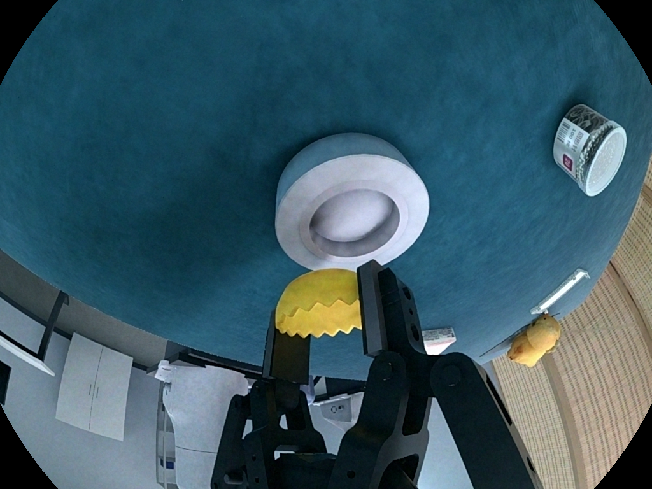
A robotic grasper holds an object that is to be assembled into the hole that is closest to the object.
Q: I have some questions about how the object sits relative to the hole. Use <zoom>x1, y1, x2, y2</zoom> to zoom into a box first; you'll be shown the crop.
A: <zoom>210, 130, 450, 370</zoom>
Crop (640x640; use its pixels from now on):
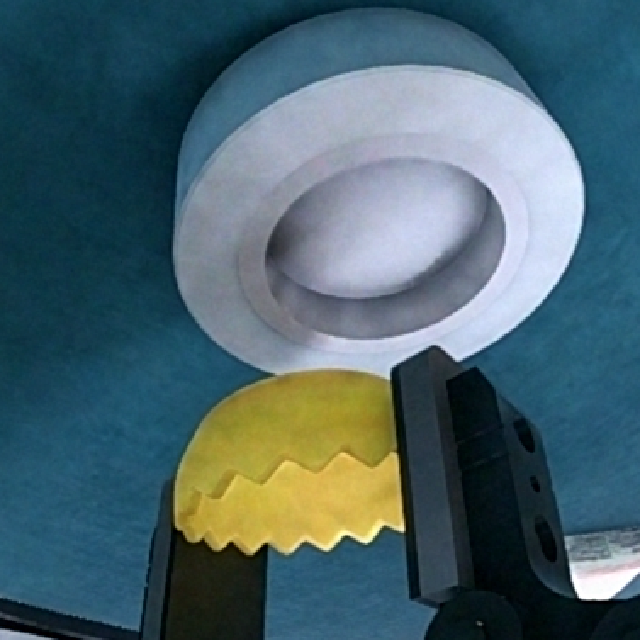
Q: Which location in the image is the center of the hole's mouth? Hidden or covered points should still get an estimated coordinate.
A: (388, 259)
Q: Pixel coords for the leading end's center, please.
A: (305, 406)
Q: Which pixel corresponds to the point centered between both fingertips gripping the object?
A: (320, 463)
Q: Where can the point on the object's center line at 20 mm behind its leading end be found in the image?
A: (322, 515)
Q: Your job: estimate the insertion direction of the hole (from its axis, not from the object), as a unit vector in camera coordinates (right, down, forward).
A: [-0.12, -0.72, 0.68]
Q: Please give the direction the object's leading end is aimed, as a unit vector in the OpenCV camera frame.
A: [-0.14, -0.81, 0.56]
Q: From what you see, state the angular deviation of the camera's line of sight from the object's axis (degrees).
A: 64°
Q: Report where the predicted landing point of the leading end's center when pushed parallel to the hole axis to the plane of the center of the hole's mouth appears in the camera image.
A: (292, 308)
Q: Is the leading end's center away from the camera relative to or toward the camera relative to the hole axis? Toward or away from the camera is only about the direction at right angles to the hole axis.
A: away
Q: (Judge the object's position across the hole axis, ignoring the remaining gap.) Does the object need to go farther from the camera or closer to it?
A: Closer to the camera, by 7.8 mm.
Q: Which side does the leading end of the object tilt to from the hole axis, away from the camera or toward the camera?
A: toward
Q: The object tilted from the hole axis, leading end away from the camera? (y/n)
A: no
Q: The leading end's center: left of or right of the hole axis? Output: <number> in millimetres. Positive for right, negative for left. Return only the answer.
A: -20.2
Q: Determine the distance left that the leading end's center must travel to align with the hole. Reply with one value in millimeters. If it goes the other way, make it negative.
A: -20.2
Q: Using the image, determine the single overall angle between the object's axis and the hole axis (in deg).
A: 8°
